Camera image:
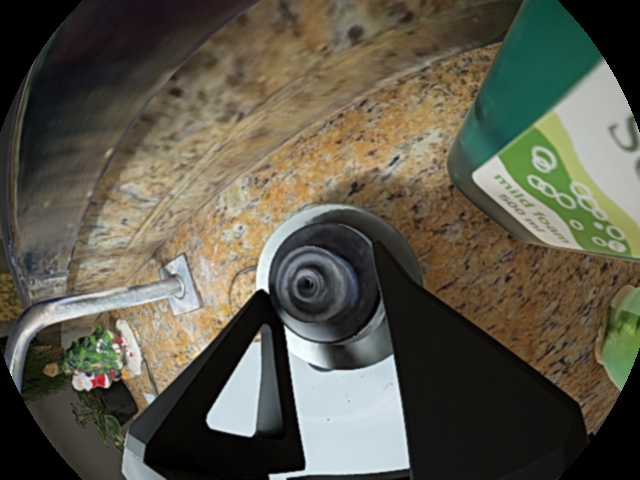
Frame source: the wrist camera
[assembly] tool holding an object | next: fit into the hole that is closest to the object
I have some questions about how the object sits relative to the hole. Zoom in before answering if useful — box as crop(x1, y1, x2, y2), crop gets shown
crop(210, 130, 460, 380)
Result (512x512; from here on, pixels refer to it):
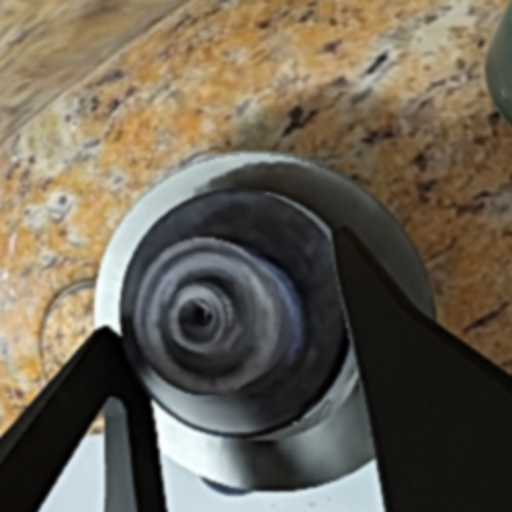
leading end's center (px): (236, 313)
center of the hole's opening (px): (248, 337)
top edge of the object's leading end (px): (244, 190)
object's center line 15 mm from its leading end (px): (205, 316)
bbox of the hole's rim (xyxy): [145, 222, 365, 440]
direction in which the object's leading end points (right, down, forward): [0.38, 0.13, 0.92]
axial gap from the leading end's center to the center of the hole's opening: 8 mm
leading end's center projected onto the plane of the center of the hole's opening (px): (247, 305)
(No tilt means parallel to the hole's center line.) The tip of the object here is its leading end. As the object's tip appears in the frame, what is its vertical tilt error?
Tip tilted down
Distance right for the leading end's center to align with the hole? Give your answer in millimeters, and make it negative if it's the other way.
0
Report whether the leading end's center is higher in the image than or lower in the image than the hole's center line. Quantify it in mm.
higher, 7 mm
